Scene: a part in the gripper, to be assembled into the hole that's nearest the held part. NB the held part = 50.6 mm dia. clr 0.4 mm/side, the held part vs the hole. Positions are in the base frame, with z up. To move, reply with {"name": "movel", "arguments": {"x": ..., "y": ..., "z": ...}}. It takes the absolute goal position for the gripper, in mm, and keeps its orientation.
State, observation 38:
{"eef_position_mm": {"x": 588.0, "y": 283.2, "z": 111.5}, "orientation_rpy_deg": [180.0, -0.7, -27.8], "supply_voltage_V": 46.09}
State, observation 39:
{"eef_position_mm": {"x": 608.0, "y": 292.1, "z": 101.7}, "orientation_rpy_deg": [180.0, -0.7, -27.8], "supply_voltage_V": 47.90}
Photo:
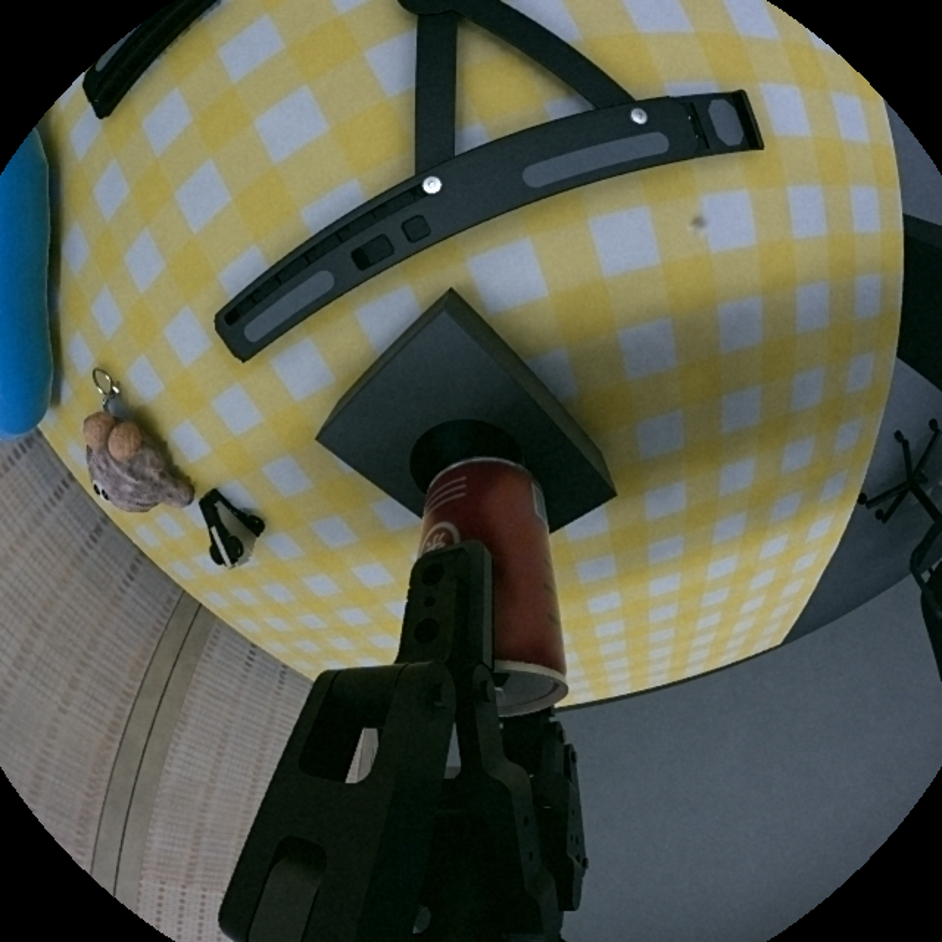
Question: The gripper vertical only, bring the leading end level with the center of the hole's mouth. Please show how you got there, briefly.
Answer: Now at {"x": 608.0, "y": 292.1, "z": 101.7}
Move by {"x": 0.0, "y": 0.0, "z": -12.4}
x: 608.0 + 0.0 = 608.0
y: 292.1 + 0.0 = 292.1
z: 101.7 - 12.4 = 89.3
Answer: {"name": "movel", "arguments": {"x": 608.0, "y": 292.1, "z": 89.3}}
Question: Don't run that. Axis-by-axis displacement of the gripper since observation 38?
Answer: {"x": 20.0, "y": 8.9, "z": -9.8}
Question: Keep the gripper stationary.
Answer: {"name": "movel", "arguments": {"x": 608.0, "y": 292.1, "z": 101.7}}
